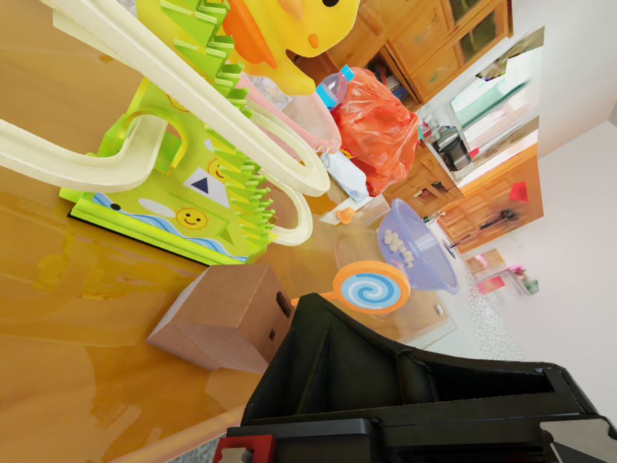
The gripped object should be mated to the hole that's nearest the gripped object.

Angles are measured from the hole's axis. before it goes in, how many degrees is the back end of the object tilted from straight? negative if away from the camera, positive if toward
+7°
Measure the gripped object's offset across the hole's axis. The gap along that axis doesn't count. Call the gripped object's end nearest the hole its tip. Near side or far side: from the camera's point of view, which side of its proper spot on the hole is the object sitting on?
Far side
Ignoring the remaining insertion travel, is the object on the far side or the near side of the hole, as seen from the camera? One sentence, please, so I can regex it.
It is on the far side.
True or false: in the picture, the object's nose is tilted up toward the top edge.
False
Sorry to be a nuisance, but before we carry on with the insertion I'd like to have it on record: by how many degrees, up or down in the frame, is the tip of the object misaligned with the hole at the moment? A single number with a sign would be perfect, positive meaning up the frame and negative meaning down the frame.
-10°
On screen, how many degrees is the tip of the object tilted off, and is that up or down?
10°, down
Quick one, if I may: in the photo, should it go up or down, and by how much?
Down, 1.7 mm
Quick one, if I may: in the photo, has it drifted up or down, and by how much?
Up, 1.7 mm
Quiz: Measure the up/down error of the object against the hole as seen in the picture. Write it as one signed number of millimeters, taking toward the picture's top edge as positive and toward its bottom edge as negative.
+1.7 mm
